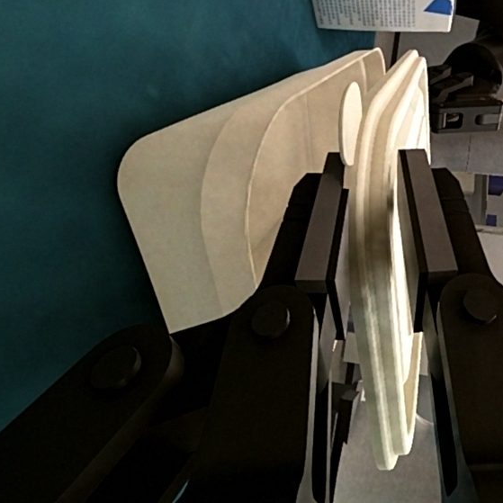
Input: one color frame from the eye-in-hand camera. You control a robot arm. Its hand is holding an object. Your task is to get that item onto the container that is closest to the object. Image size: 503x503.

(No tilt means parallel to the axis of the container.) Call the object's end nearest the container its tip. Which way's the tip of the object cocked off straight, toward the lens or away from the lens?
Away

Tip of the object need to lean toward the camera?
Yes

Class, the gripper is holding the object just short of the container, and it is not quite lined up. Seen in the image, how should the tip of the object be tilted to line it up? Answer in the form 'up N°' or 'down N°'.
up 5°

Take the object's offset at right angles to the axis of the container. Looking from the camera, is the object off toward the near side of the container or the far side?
Near side
